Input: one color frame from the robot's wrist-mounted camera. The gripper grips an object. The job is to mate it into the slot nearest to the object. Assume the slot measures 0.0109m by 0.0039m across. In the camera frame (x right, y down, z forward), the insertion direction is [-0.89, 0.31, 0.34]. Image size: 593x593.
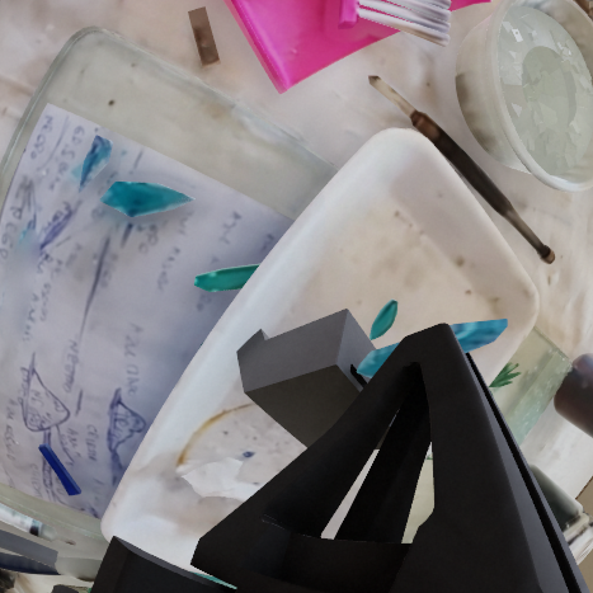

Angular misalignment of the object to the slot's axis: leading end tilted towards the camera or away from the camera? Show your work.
If it were straight, the object would be seen about 64° from end-on
It's seen about 51° from end-on
Its rear end leans 64 - 51 = 13° towards the camera, so its leading end points away from the camera
=> Away
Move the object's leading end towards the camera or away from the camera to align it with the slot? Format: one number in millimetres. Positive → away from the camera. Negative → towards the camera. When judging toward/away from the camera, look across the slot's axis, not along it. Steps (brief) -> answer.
Leading end at (358, 370), slot at (358, 377)
Gap along the axis ≈ 1.8 mm
Pushed straight in, it lands at (354, 371)
Its miss has a component of 2.9 px towards the camera
Scale that way ≈ 1.32 px/mm
Offset = 2.9 / 1.32 = 2.2 mm
=> 2.2
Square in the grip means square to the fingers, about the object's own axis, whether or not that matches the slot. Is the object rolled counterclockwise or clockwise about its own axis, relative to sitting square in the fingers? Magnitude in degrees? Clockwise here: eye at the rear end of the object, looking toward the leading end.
0°
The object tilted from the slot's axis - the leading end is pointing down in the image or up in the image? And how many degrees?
0°
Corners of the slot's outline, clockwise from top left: (351, 363), (367, 382), (366, 391), (349, 371)
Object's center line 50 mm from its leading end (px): (504, 325)
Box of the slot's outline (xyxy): [349, 363, 367, 391]
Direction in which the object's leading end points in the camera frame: [-0.78, 0.30, 0.55]
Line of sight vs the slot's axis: 64°
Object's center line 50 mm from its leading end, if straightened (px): (509, 322)
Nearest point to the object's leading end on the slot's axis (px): (363, 376)
